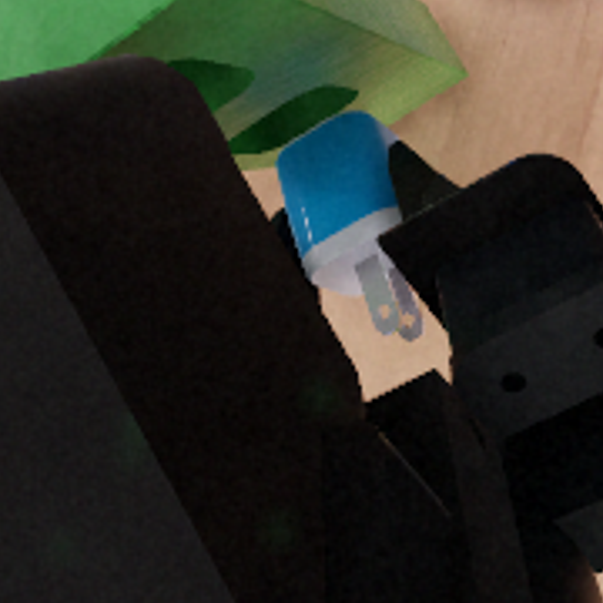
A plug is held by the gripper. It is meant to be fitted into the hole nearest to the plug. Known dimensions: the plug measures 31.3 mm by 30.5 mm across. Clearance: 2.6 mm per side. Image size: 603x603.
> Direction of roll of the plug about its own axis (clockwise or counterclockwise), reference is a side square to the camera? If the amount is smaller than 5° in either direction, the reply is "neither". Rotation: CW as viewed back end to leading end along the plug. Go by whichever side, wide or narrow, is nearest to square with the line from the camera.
Counterclockwise

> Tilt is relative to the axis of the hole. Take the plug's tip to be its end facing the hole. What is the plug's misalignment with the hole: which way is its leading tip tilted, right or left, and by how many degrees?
Right, 7 degrees

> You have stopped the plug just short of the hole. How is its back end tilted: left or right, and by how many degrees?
Left, 7°

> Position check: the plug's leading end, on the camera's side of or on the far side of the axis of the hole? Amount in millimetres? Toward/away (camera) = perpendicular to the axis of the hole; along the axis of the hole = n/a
Unclear from this view: somewhere between 5.0 mm to the camera's side and 11.0 mm to the far side. I'd look again from closer, or from another side.

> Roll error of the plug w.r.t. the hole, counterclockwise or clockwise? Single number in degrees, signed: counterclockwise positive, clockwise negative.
-2

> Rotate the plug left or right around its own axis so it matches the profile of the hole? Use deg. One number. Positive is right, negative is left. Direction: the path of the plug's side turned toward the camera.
-2

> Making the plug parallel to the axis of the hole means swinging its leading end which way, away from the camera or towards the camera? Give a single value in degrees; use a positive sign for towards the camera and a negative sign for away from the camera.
+20

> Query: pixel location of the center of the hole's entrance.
(292, 121)

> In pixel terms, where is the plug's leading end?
(336, 145)

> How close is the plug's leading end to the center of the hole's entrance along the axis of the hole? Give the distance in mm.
10.7 mm

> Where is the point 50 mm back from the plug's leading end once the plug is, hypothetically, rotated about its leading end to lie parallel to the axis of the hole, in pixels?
(429, 327)

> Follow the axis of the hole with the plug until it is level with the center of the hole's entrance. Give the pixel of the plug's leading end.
(318, 111)

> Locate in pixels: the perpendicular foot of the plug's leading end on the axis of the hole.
(309, 156)

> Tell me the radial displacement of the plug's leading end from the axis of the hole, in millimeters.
8.3 mm
